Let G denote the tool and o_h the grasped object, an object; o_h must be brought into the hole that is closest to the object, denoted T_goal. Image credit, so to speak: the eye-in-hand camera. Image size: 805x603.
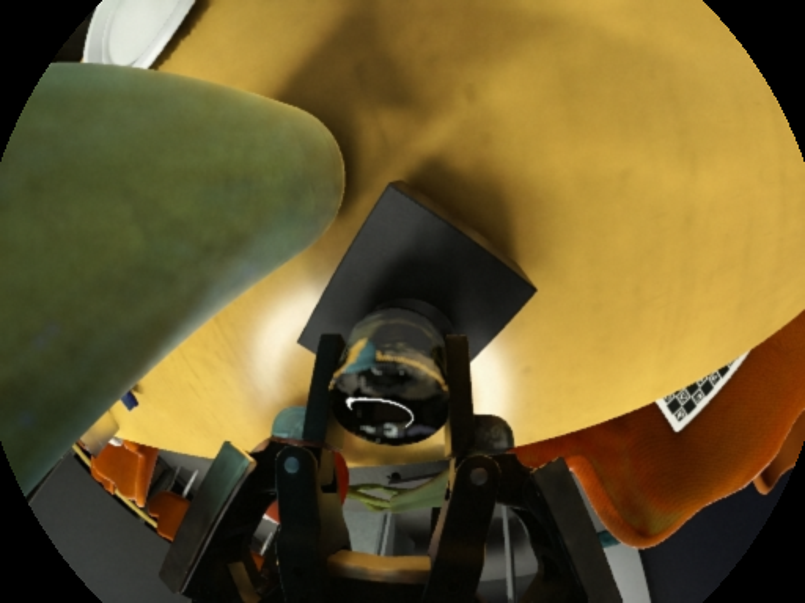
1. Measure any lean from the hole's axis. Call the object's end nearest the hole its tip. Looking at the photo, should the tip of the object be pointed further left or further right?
It should be pointed further right.
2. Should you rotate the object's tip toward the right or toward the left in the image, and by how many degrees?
Toward the right, 4°
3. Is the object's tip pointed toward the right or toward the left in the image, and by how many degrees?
Toward the left, 4°
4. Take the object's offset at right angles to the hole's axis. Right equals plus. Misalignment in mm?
-3.7 mm
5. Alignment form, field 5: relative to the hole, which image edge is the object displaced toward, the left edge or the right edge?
Left edge
